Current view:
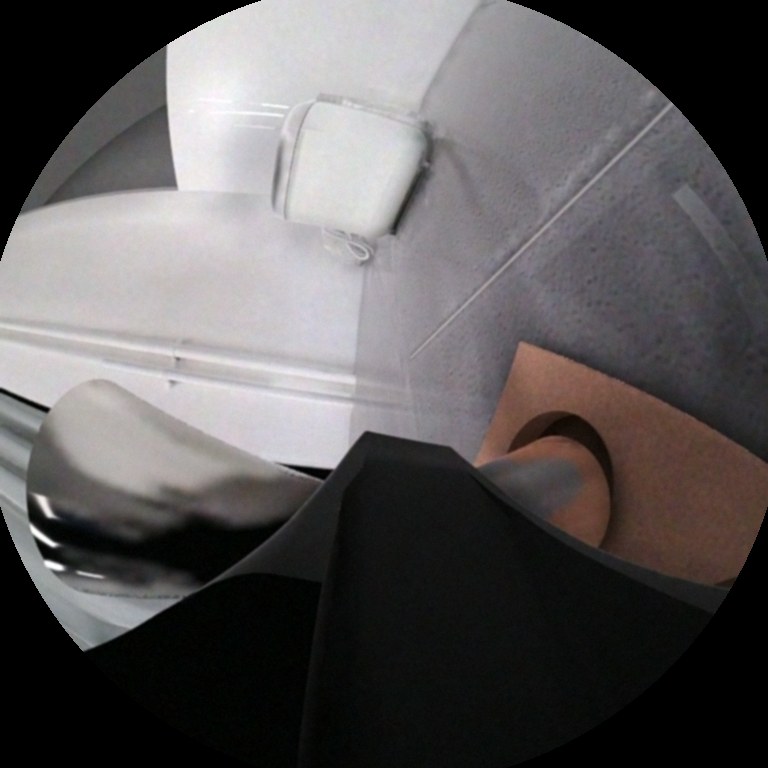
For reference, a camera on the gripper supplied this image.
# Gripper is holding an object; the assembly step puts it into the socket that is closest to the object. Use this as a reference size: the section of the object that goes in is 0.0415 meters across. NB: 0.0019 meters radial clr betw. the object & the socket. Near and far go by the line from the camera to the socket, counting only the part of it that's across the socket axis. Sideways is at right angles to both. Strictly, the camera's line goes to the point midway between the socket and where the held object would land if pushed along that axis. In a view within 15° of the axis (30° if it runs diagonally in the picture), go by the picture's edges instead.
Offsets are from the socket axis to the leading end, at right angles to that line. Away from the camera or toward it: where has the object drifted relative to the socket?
Toward it
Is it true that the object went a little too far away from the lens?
No
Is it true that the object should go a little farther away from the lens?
Yes
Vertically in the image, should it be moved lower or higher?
Higher
